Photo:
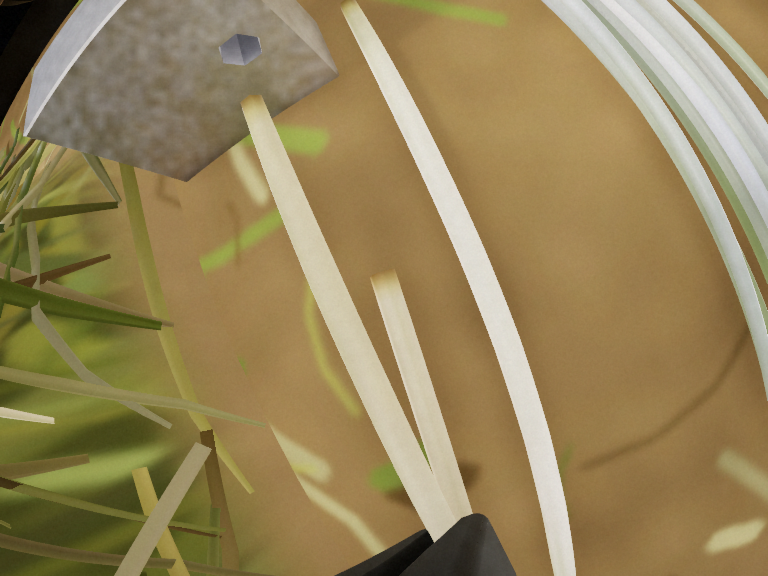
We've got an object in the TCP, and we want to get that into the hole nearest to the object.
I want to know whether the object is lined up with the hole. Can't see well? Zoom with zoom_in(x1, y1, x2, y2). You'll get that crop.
zoom_in(130, 0, 390, 260)
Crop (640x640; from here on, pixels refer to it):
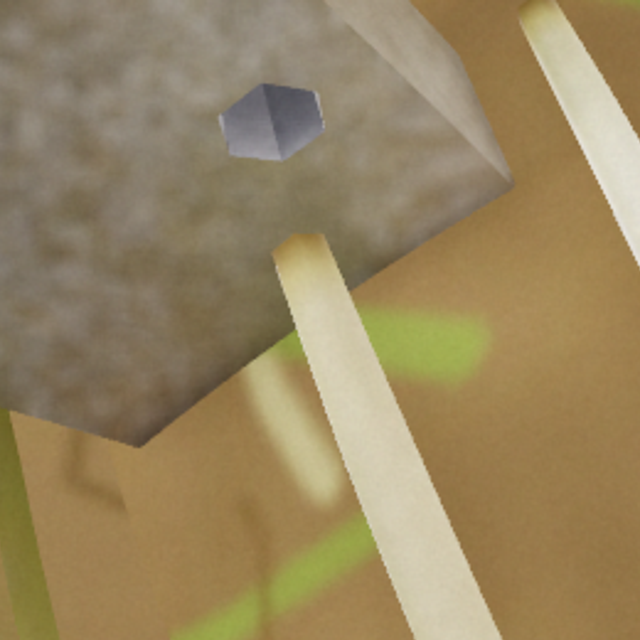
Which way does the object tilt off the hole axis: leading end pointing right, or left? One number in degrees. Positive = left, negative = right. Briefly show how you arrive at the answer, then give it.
Leading end at (299, 251)
20 mm back along its center line: (402, 492)
If it were straight, that would be at (369, 502)
The difference has a component of 34.3 px right
At about 16.97 px/mm, that's 34.3 / 16.97 = 2.0 mm
Its tail end leans asin(2.0 / 20) = 6° that way, so its leading end points left
Answer: 6
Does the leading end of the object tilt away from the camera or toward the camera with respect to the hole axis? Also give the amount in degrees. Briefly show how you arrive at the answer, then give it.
If it were straight, the object would be seen about 50° from end-on
It's seen about 51° from end-on
Its tail end leans 51 - 50 = 1° away from the camera, so its leading end points toward the camera
Answer: Toward, 1°
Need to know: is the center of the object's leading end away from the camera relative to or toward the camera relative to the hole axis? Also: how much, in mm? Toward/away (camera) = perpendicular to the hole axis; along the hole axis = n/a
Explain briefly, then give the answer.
Leading end at (299, 251), hole at (272, 123)
Gap along the axis ≈ 11.3 mm
Pushed straight in, it lands at (272, 144)
Its miss has a component of 20.1 px away from the camera
Scale that way ≈ 9.5 px/mm
Offset = 20.1 / 9.5 = 2.1 mm
Answer: Away, 2.1 mm
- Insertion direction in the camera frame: [-0.35, -0.93, 0.15]
